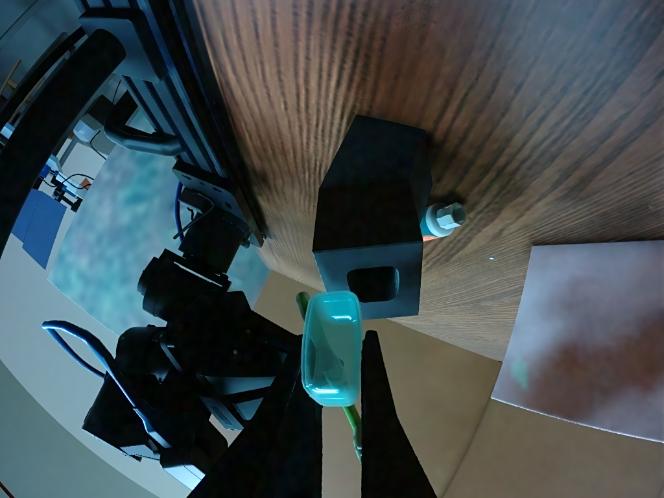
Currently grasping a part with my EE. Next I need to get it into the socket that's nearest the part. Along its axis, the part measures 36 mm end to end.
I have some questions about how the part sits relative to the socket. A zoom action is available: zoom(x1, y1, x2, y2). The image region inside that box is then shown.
zoom(230, 170, 490, 430)
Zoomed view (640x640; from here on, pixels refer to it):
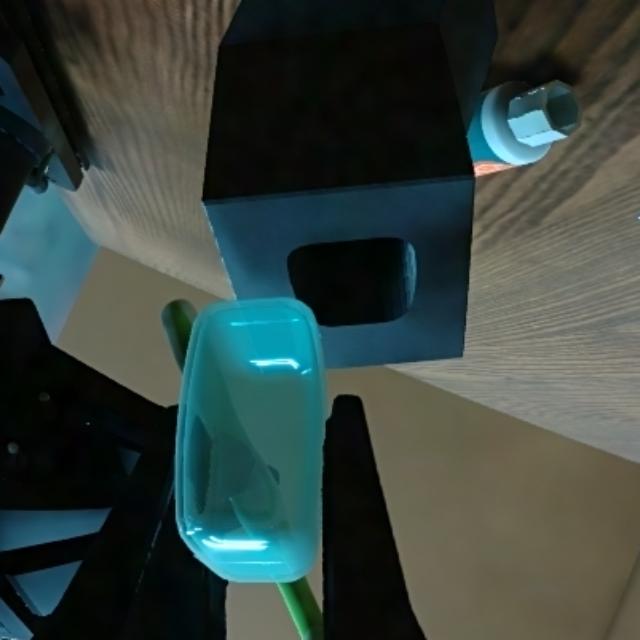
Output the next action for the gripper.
Move the part 13.9 mm right and 4.0 mm away from the camera. Then slide it straight in.
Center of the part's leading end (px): (264, 332)
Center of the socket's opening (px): (354, 285)
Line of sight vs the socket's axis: 55°
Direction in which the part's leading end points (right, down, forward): [0.05, -0.72, 0.69]
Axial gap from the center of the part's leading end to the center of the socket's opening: 11.0 mm
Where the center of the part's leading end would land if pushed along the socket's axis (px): (266, 272)
